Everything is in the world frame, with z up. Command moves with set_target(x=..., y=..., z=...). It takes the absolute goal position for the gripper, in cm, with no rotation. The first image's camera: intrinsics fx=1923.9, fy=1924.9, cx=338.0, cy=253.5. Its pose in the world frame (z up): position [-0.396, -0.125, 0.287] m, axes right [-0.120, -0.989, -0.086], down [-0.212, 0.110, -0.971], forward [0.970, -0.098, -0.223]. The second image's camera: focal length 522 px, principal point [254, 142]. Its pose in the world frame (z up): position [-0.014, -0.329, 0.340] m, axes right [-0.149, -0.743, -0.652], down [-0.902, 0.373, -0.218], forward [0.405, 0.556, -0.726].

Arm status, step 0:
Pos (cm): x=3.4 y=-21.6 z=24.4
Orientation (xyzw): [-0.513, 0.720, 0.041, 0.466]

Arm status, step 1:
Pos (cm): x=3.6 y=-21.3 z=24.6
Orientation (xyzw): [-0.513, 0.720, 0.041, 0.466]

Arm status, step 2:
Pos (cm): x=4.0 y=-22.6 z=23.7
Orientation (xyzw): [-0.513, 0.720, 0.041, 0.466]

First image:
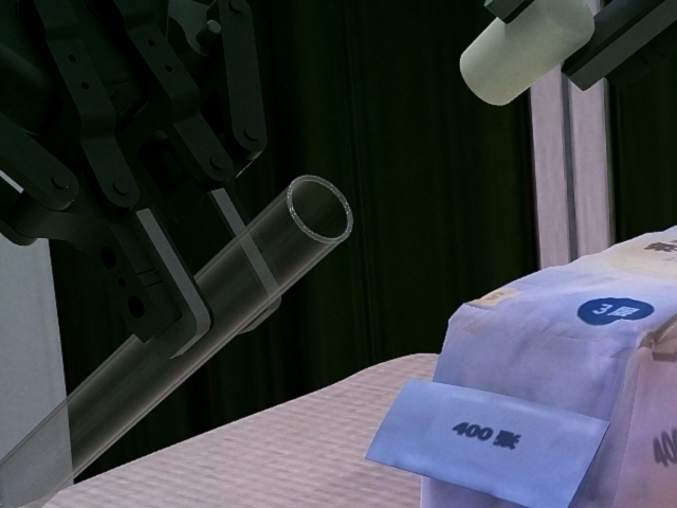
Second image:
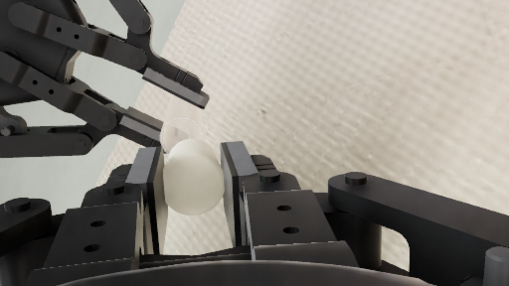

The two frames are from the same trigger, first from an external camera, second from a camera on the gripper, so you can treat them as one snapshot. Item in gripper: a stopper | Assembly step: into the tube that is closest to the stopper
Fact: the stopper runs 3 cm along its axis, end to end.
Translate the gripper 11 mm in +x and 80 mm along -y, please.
set_target(x=5.1, y=-30.6, z=23.7)
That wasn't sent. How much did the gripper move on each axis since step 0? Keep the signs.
x=0.6 y=-1.0 z=-0.7
